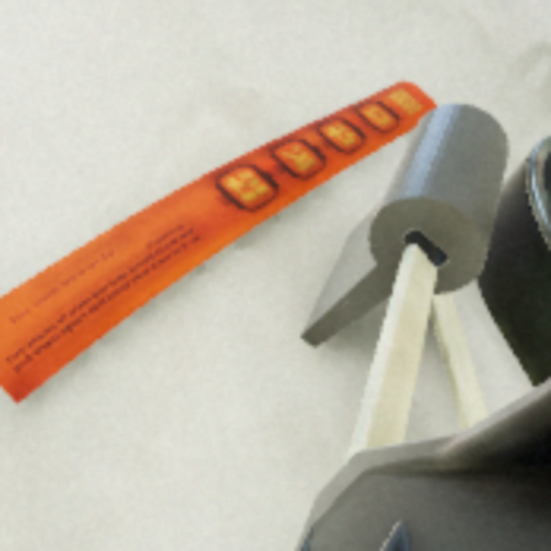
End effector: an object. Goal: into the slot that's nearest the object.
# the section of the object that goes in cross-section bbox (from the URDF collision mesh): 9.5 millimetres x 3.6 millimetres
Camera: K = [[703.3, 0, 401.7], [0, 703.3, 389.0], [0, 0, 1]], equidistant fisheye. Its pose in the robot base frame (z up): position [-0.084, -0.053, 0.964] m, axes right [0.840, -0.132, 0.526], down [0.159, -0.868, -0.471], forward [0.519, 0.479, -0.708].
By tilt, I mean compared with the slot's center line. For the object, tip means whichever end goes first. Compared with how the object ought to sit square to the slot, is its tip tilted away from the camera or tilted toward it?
Away from the camera
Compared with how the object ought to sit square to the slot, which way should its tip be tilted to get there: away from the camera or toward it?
Toward it
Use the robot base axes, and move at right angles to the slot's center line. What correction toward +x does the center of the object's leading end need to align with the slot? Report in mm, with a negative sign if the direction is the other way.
+0.2
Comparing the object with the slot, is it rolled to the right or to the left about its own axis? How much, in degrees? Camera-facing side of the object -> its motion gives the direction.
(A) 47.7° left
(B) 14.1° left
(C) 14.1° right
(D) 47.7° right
C
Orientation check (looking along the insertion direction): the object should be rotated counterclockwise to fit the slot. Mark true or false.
True
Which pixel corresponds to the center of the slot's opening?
(426,248)
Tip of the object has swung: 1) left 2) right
1
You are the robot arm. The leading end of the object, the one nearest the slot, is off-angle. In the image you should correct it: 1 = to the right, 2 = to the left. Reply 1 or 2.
1
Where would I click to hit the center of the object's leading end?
(421,257)
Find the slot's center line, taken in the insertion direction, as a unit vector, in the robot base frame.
[0.41, 0.91, 0.00]
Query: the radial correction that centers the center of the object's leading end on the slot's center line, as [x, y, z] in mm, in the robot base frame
[0.2, -0.1, -0.1]
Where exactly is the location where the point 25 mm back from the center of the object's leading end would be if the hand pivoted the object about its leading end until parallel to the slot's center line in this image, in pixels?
(396,333)
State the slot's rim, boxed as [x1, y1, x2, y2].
[401, 227, 451, 268]
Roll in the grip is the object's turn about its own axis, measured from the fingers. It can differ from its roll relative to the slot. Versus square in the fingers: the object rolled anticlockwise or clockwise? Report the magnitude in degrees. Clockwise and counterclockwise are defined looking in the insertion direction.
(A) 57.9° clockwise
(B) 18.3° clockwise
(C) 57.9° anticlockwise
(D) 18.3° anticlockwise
B
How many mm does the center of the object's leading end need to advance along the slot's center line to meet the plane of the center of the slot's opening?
3.8 mm
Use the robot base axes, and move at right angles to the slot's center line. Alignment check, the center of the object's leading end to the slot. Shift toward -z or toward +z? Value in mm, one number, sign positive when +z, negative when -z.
-0.1
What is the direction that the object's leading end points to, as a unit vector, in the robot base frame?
[0.38, 0.92, -0.09]
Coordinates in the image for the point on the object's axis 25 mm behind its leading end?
(405,328)
